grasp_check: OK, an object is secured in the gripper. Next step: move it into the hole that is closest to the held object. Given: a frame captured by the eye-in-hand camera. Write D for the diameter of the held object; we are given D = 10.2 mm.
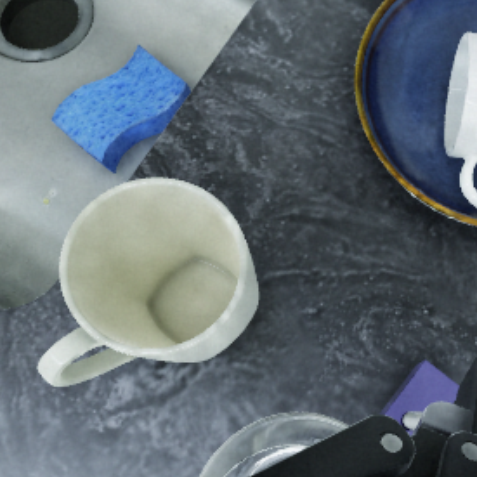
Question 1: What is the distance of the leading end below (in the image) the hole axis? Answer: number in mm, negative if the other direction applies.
-1
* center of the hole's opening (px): (410, 421)
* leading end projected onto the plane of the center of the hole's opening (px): (410, 420)
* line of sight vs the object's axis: 7°
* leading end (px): (411, 420)
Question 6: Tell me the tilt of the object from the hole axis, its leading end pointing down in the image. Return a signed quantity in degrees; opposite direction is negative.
-1
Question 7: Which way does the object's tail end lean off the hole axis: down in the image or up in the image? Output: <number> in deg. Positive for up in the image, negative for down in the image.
-1
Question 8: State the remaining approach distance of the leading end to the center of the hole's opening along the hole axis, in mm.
Can't tell exactly from nearly end-on: probably 0 to 32 mm. A side view would help.
